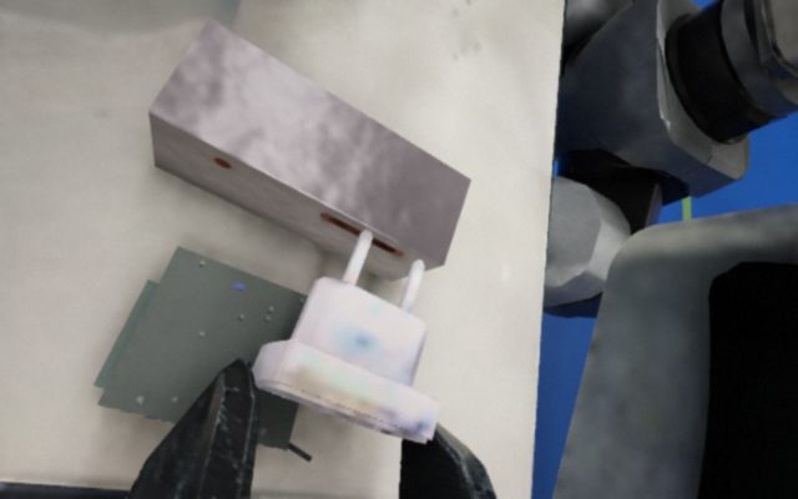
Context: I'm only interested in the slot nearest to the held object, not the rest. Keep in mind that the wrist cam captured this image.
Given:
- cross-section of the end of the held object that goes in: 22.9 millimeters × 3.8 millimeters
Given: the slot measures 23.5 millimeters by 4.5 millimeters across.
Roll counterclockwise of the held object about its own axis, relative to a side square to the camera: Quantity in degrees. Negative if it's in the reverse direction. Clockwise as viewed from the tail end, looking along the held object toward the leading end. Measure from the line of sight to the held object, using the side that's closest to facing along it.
-24
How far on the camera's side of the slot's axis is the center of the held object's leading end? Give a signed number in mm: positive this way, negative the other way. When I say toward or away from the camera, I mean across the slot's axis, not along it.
6
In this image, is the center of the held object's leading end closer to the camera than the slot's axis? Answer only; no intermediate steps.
Yes
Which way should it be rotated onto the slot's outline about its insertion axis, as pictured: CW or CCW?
CCW
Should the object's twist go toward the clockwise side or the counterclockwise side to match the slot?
counterclockwise
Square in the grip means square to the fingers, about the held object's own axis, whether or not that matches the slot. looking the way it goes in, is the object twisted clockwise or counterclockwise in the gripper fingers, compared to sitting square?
clockwise
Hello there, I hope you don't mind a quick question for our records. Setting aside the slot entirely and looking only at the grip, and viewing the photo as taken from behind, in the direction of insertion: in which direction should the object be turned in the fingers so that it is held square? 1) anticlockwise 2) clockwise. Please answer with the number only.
1
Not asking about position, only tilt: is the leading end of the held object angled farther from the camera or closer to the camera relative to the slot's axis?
Farther
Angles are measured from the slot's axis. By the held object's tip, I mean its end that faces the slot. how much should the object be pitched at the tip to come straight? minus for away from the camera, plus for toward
+4°
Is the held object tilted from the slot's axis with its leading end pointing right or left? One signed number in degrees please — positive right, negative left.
-1
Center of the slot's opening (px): [362, 235]
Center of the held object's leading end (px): [394, 246]
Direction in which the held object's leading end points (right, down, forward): [0.30, -0.86, 0.41]
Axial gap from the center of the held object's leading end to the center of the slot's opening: 2 mm
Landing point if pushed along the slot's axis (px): [396, 240]
